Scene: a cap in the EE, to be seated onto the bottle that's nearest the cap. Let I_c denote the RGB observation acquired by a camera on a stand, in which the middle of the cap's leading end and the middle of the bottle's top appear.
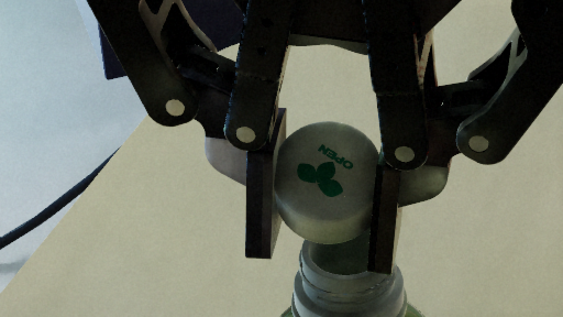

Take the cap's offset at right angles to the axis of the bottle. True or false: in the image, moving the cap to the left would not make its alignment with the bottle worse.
False

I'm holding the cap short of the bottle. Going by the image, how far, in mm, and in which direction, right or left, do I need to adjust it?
4.0 mm, right

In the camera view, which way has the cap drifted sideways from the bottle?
To the left

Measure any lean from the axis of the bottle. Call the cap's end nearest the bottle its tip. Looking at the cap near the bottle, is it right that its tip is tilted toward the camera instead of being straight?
No

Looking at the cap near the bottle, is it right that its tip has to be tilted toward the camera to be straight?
Yes

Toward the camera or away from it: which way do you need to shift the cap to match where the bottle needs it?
Toward

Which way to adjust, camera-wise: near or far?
Near.
